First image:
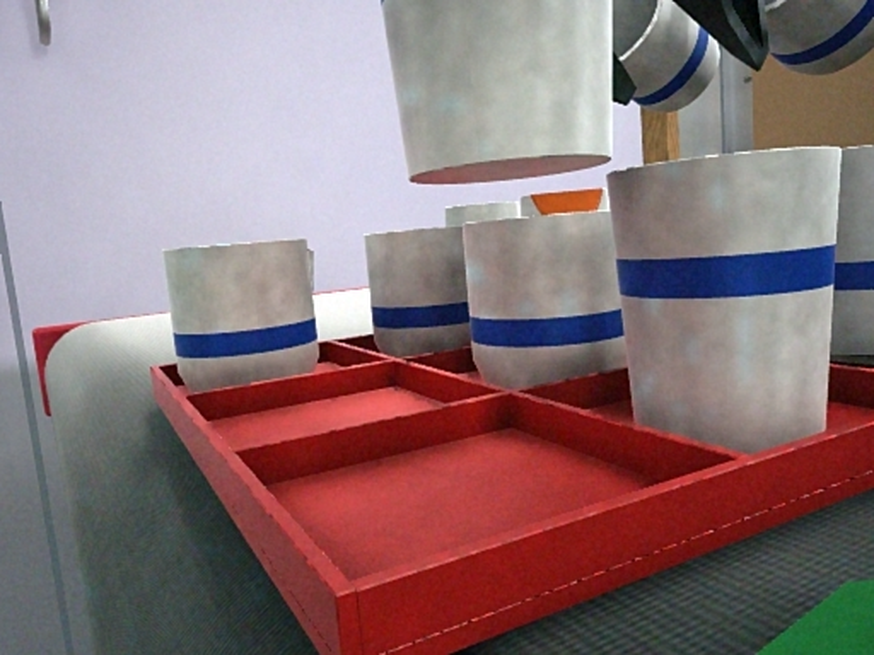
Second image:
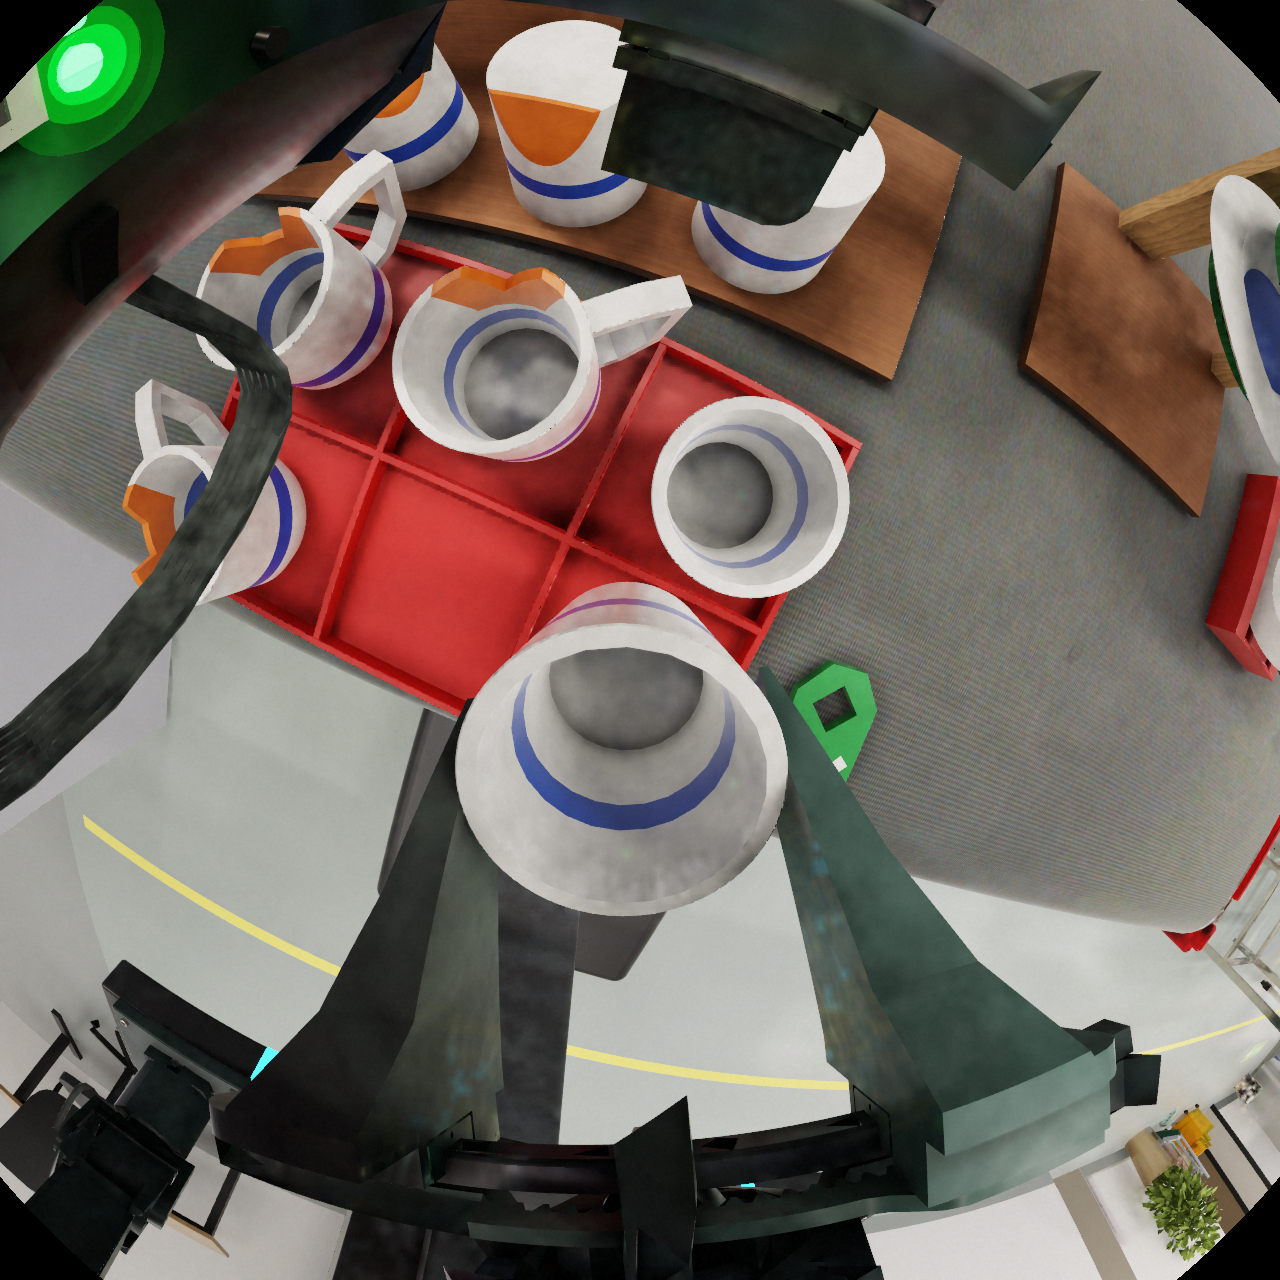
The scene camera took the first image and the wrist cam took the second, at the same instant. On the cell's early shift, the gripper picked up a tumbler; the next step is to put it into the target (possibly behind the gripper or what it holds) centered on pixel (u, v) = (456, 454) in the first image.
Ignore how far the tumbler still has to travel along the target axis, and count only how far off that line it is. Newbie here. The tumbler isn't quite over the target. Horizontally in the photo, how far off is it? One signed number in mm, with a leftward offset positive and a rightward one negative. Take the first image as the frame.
-15.4 mm
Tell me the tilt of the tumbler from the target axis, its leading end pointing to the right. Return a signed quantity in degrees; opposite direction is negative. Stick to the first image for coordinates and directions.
0
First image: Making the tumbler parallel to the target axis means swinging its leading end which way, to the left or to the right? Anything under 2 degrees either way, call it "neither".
neither
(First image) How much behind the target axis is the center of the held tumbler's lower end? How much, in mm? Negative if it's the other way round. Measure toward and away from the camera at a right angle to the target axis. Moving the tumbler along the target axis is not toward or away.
18.5
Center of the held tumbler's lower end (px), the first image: (508, 171)
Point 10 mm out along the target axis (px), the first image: (452, 406)
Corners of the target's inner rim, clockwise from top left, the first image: (232, 451), (509, 392), (739, 458), (347, 581)
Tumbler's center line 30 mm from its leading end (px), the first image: (497, 29)
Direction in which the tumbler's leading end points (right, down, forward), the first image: [0.09, 0.99, 0.11]
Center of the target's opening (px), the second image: (620, 681)
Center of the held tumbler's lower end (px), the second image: (626, 665)
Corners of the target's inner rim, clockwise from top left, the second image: (568, 544), (758, 634), (665, 800), (489, 724)
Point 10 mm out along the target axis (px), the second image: (619, 690)
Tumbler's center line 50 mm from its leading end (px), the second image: (622, 746)
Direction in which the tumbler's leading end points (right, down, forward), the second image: [-0.01, -0.25, 0.97]
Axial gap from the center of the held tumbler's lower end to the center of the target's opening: 57.1 mm
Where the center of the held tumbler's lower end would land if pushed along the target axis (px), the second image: (627, 617)
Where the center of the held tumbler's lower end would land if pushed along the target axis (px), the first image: (526, 424)
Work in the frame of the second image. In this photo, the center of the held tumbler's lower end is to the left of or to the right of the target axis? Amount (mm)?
Right, 1.9 mm
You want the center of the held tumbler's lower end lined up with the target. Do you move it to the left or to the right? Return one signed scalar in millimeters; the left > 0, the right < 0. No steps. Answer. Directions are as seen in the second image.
1.9
